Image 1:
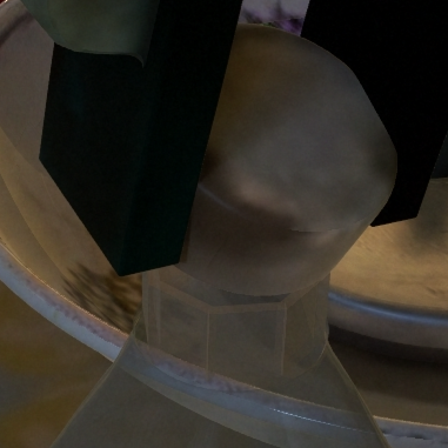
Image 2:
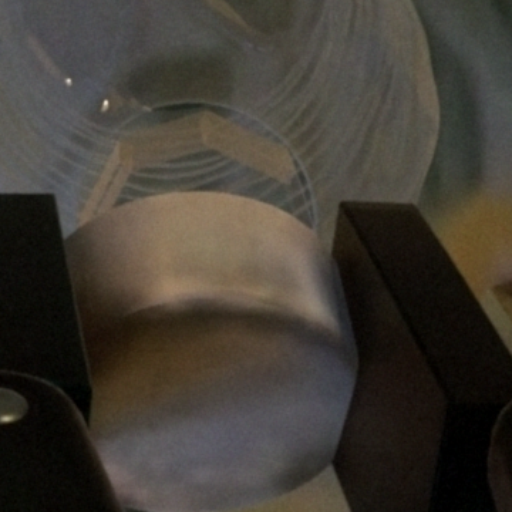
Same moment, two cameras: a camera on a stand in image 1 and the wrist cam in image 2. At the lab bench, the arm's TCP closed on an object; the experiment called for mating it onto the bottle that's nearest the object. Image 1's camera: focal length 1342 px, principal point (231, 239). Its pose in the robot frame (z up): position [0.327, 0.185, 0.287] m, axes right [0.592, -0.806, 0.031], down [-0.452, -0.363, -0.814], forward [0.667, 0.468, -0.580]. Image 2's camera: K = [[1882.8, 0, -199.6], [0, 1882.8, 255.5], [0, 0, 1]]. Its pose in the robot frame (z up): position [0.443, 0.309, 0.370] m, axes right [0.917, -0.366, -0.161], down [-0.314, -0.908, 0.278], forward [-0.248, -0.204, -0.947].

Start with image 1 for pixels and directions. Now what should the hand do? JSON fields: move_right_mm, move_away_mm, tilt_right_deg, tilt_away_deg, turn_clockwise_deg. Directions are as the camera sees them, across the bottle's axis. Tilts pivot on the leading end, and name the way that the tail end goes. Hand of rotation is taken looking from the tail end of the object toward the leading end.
{"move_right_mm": 0.4, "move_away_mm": 2.6, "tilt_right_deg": -19, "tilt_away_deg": 19, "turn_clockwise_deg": 0}
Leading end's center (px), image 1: (233, 193)
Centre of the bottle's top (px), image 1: (234, 255)
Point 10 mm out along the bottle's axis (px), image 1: (236, 185)
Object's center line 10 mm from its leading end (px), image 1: (265, 141)
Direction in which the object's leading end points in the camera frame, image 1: [-0.34, 0.53, 0.77]
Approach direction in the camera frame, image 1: [-0.03, 0.81, 0.58]
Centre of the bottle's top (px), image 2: (199, 249)
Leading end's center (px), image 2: (182, 302)
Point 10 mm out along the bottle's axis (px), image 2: (203, 279)
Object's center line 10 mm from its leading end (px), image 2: (194, 381)
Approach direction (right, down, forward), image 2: [0.16, -0.28, 0.95]
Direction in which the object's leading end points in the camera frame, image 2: [0.05, -0.68, 0.74]
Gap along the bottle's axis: 10.7 mm
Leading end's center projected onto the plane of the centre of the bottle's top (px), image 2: (179, 268)
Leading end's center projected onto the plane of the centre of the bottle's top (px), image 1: (230, 269)
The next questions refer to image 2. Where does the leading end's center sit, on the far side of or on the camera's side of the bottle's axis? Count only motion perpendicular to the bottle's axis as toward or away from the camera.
Far side
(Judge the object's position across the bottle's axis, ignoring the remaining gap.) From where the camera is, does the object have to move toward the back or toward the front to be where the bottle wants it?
front
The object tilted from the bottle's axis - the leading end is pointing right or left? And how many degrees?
Left, 1°
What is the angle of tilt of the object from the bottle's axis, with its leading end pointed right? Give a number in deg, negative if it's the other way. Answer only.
-1
